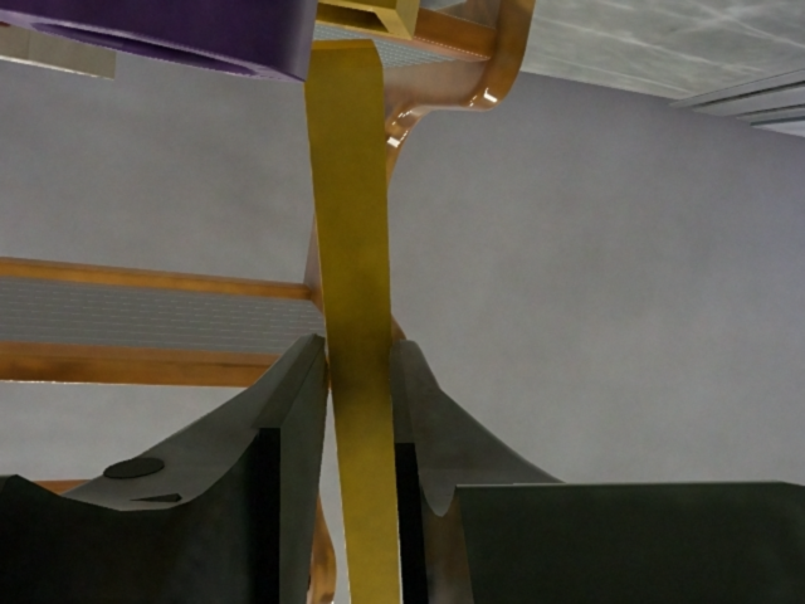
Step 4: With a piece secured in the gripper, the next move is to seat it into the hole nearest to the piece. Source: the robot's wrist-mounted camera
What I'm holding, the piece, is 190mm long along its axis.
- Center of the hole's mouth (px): x=333, y=14
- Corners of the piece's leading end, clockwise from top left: x=305, y=40, x=374, y=37, x=379, y=47, x=303, y=50

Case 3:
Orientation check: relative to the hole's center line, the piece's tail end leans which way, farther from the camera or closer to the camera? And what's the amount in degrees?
14.7° farther

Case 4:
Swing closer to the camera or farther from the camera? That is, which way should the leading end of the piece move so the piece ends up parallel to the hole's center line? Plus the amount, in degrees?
14.7° farther
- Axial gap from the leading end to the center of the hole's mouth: 4.5 mm
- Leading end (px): x=340, y=43
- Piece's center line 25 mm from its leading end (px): x=349, y=178
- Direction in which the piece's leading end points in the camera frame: [-0.02, -0.87, -0.49]

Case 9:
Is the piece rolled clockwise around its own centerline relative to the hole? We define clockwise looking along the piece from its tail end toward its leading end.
Yes

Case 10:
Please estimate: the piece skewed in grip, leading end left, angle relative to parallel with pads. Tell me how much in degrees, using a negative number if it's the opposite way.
0.3
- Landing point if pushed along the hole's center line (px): x=344, y=17
